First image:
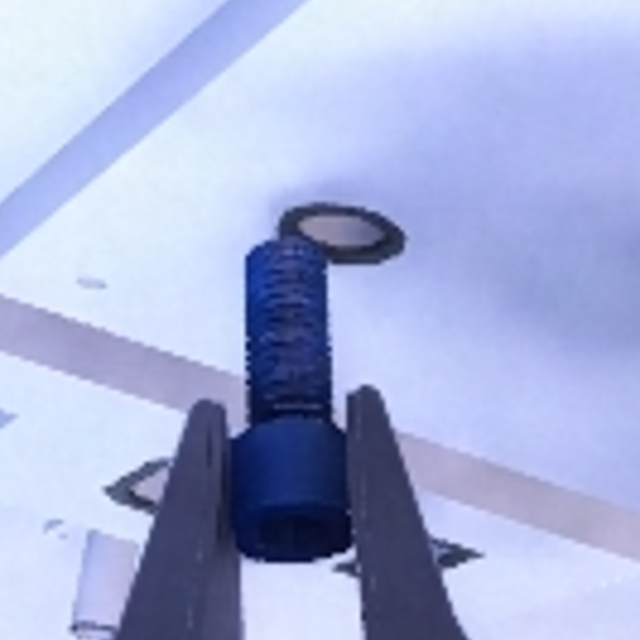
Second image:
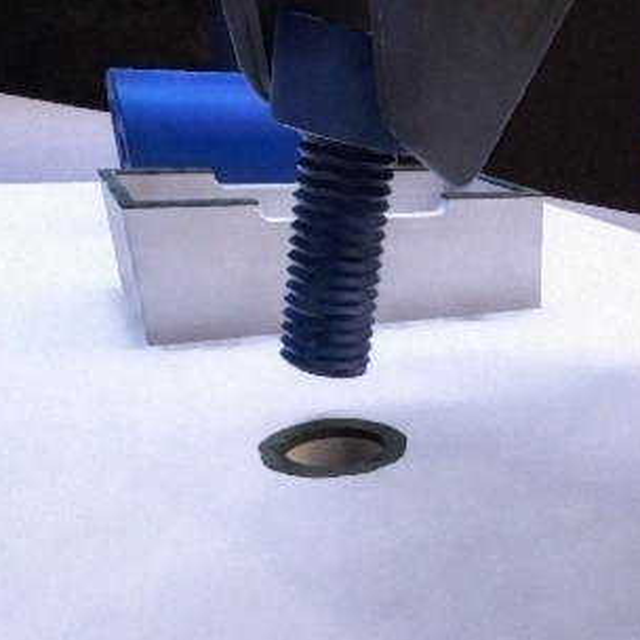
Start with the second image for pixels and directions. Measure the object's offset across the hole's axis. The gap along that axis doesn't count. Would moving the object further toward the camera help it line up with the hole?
Yes
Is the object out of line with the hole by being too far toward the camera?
No
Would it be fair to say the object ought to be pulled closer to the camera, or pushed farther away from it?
pulled
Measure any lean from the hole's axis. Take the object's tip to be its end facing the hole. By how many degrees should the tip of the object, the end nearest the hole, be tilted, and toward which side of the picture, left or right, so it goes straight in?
10.9° to the right
